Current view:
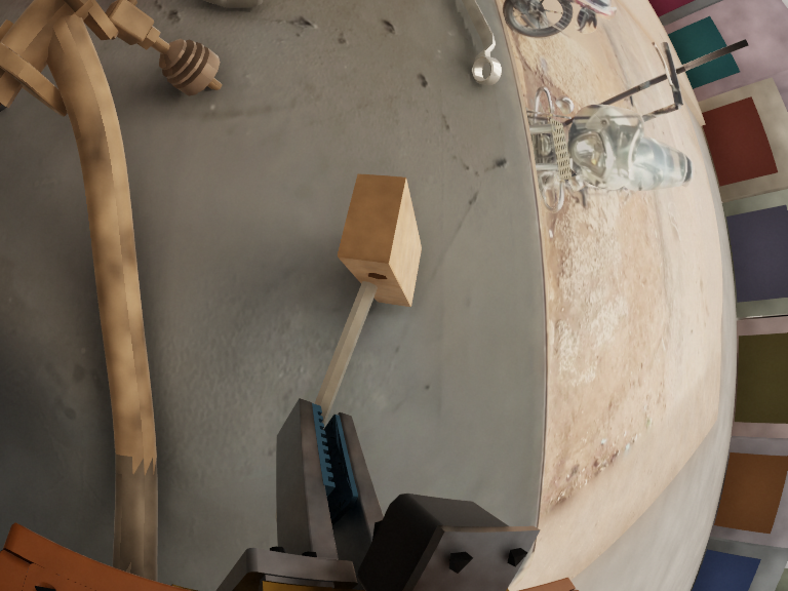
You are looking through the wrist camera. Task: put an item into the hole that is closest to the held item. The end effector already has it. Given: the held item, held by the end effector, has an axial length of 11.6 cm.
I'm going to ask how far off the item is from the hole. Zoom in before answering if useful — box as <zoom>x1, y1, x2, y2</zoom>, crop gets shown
<zoom>310, 230, 430, 350</zoom>
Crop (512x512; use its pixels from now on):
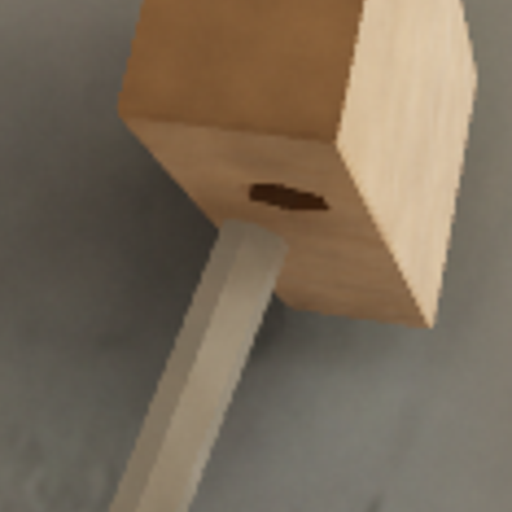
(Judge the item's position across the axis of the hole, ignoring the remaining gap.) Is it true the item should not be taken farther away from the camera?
Yes
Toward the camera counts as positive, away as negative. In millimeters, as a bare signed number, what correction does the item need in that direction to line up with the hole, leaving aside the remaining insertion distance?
9.0
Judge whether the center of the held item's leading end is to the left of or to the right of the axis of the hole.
Left
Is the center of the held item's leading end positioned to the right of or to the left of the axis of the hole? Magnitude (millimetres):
Left, 1.9 mm
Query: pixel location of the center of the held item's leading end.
(257, 233)
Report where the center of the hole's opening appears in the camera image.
(284, 197)
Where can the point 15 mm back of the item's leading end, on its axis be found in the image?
(202, 373)
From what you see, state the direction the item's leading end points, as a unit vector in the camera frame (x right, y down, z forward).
[0.34, -0.91, 0.23]
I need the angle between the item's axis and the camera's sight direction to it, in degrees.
76°
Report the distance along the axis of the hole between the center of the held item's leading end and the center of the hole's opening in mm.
1.9 mm
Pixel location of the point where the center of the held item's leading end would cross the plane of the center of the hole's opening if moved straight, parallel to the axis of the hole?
(260, 215)
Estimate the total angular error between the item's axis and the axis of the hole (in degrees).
10°
